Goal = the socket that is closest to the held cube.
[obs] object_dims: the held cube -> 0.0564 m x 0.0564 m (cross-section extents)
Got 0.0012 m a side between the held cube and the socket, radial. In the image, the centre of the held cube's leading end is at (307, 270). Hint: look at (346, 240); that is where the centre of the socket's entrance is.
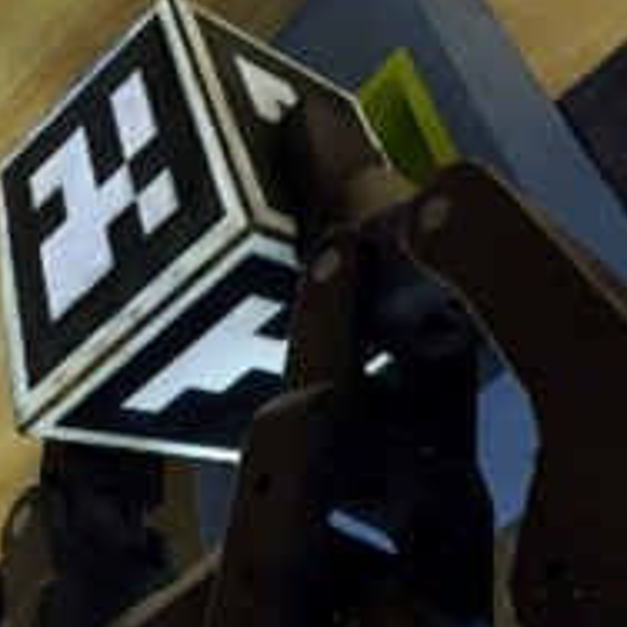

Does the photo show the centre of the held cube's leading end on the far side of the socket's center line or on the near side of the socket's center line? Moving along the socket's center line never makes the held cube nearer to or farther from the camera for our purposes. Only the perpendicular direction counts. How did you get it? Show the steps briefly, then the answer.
Leading end at (307, 270), socket at (346, 240)
Gap along the axis ≈ 11.8 mm
Pushed straight in, it lands at (349, 286)
Its miss has a component of 18.3 px to the near side
Scale that way ≈ 2.76 px/mm
Offset = 18.3 / 2.76 = 6.6 mm
So: Near side
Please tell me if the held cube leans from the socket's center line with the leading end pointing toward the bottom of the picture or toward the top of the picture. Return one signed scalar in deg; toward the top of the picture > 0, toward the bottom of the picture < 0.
0
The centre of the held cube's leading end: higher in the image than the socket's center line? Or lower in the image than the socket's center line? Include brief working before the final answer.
Leading end at (307, 270), socket at (346, 240)
Gap along the axis ≈ 11.8 mm
Pushed straight in, it lands at (349, 286)
Its miss has a component of 42.2 px toward the bottom of the picture
Scale that way ≈ 4.57 px/mm
Offset = 42.2 / 4.57 = 9.2 mm
So: Lower
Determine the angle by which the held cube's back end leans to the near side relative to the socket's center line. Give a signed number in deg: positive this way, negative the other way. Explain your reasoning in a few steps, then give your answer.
Leading end at (307, 270)
50 mm back along its center line: (124, 206)
If it were straight, that would be at (99, 193)
The difference has a component of 22.4 px to the near side
At about 2.17 px/mm, that's 22.4 / 2.17 = 10.3 mm
Its back end leans asin(10.3 / 50) = 12° that way, so its leading end points to the far side
So: +12
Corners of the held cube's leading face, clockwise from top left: (188, 244), (354, 94), (465, 305), (254, 466)
